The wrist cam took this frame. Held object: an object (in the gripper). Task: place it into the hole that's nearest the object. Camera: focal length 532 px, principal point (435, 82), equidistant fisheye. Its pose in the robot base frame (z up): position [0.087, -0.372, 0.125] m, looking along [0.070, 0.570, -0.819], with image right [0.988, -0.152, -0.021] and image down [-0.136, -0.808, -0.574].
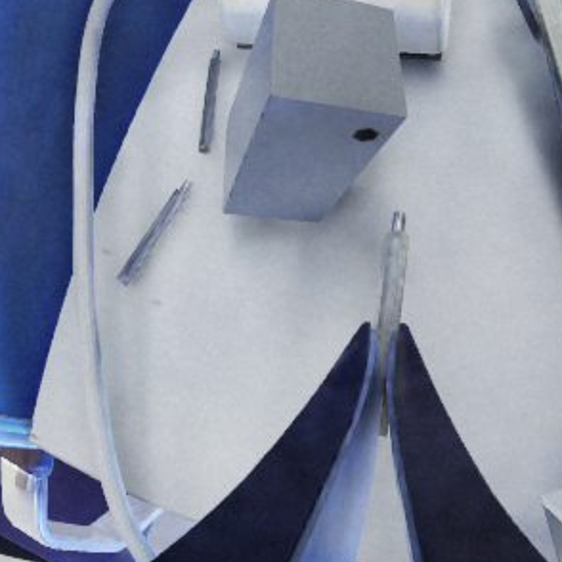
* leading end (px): (400, 214)
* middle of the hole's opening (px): (365, 135)
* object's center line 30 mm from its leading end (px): (384, 341)
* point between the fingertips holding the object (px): (381, 346)
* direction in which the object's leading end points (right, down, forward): [0.08, -0.73, 0.68]
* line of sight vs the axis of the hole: 60°
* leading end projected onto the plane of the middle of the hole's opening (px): (388, 123)
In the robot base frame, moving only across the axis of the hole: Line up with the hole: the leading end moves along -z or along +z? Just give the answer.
-z
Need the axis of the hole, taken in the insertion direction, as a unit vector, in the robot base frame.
[0.00, 1.00, 0.00]
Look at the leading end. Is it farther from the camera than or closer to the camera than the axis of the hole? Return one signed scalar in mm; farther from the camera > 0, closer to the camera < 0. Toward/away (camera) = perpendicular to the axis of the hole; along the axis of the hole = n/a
-4
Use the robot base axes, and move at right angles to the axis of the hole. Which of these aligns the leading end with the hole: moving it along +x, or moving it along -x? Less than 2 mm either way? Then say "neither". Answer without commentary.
-x
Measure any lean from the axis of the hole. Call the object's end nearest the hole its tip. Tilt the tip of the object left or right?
Left
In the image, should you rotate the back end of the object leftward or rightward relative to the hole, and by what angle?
Rightward, 13°
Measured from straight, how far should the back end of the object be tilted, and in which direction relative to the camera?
7°, away from the camera
